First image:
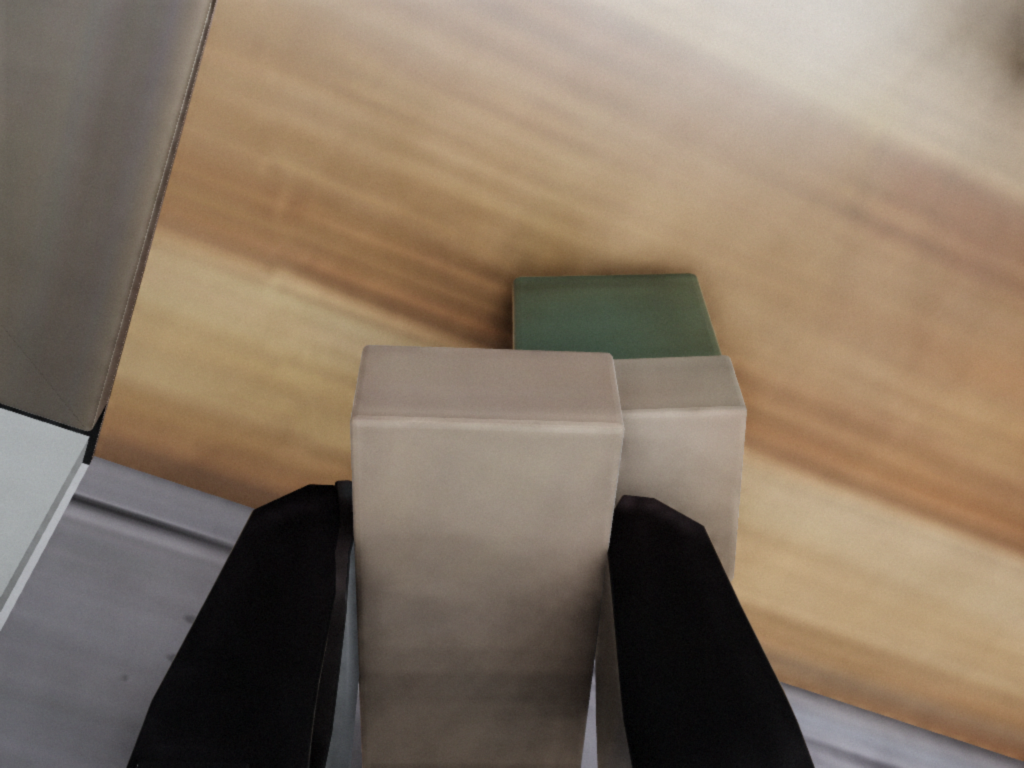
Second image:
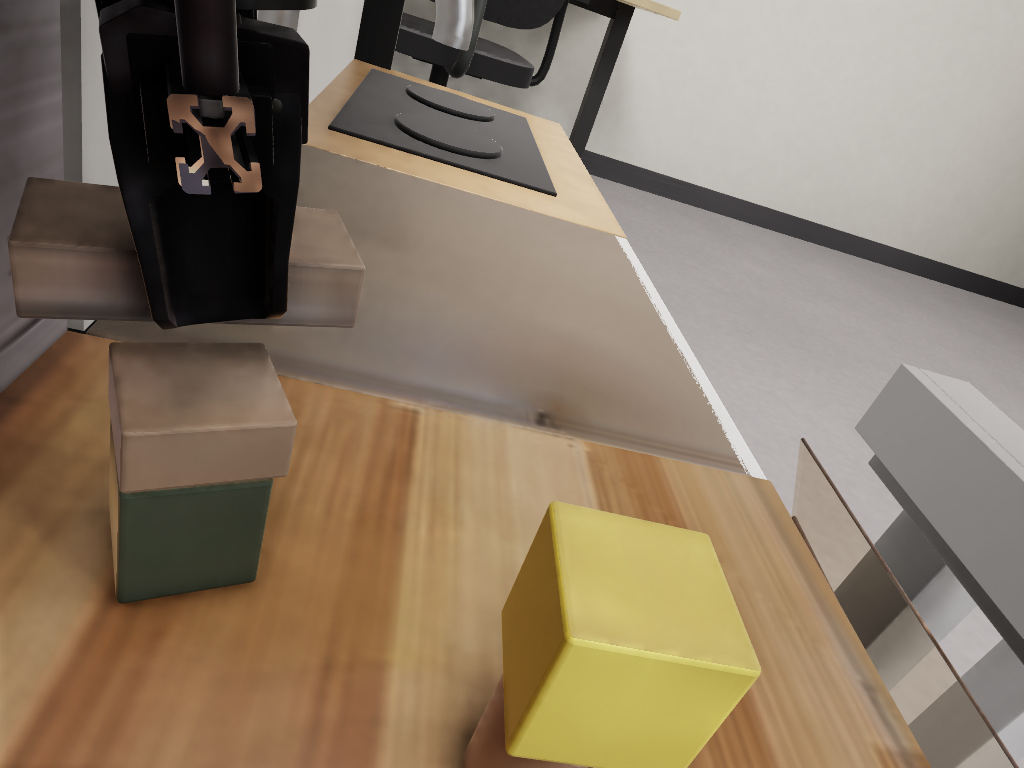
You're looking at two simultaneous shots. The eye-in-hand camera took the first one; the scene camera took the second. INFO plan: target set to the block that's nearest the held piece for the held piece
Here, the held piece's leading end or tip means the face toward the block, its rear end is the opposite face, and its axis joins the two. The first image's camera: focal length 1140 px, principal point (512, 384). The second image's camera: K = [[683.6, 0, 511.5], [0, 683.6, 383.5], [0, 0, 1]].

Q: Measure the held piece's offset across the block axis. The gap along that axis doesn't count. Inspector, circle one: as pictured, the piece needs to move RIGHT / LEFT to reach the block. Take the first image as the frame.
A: Right

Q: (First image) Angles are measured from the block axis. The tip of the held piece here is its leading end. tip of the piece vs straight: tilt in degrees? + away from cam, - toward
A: -2°

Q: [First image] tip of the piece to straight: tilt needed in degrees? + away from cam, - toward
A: +2°

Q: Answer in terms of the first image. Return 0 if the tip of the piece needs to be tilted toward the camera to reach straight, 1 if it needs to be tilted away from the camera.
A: 1

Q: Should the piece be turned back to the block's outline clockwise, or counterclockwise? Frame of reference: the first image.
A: counterclockwise

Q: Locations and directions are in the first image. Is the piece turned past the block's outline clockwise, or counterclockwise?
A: clockwise

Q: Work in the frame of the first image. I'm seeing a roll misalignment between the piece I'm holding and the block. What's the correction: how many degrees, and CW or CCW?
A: 5° CCW

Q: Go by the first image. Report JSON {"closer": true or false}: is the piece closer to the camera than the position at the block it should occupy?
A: {"closer": true}
